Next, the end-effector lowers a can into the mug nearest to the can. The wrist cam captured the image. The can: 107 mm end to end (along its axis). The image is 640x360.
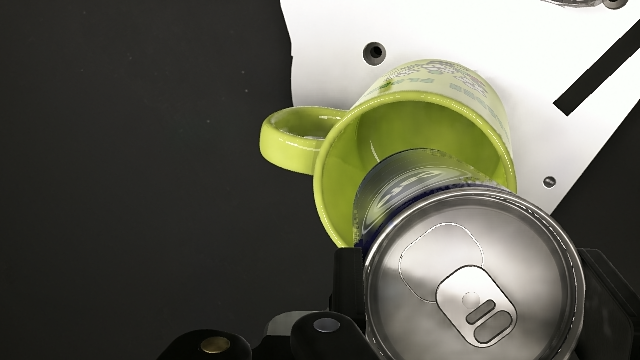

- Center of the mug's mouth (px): (411, 192)
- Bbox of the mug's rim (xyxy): [320, 100, 508, 277]
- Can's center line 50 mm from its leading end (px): (437, 245)
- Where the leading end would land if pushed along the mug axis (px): (428, 184)
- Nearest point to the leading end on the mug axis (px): (401, 222)
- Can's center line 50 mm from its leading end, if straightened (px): (403, 273)

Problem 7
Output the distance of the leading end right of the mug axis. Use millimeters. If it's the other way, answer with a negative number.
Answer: 5.7

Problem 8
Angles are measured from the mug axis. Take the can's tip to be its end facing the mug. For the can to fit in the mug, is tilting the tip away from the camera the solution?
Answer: No

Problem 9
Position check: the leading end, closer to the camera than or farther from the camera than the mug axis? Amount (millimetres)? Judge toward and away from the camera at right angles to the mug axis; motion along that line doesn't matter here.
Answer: Closer, 5.2 mm

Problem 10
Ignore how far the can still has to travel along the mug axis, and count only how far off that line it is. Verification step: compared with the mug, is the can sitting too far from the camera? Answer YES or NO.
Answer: NO
